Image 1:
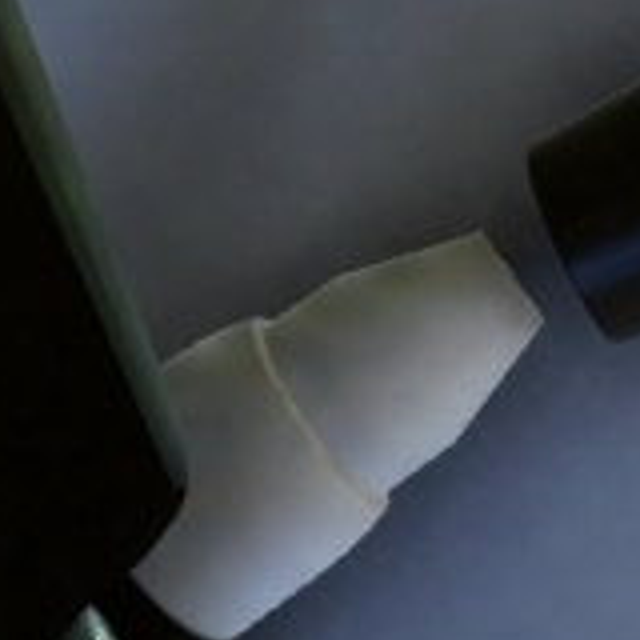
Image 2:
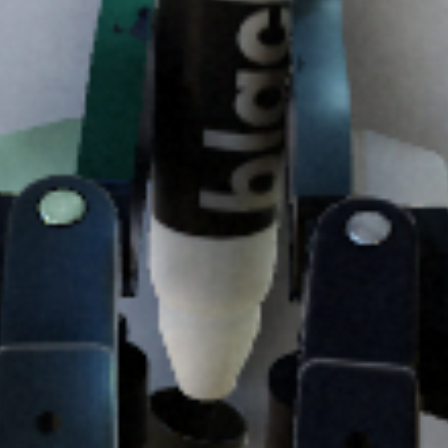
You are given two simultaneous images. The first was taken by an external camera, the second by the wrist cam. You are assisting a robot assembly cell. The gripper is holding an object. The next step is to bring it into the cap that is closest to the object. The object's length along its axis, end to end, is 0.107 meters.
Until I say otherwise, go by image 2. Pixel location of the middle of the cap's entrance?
(197, 415)
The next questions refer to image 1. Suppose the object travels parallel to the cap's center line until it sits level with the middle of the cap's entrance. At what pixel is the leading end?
(574, 247)
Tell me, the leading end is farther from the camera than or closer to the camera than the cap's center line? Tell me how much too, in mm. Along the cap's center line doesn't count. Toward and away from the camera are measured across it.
0.0 mm
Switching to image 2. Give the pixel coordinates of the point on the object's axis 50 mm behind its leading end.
(221, 66)
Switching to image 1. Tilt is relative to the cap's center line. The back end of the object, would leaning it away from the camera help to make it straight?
Yes
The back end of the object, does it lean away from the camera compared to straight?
No
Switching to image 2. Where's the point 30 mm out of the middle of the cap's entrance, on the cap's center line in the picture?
(257, 231)
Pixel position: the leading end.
(206, 385)
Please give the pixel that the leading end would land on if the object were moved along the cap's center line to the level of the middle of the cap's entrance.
(196, 414)
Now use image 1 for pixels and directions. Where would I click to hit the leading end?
(513, 276)
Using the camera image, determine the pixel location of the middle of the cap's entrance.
(573, 245)
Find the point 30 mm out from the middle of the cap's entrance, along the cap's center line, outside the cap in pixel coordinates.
(204, 417)
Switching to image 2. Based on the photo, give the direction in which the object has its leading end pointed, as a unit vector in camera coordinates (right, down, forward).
[-0.05, 0.95, 0.31]
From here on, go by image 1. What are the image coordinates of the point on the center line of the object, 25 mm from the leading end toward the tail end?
(210, 490)
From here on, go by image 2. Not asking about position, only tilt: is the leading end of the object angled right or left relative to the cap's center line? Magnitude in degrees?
Right, 13°
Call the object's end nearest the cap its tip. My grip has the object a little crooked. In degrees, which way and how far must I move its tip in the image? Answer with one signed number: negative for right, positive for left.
13°
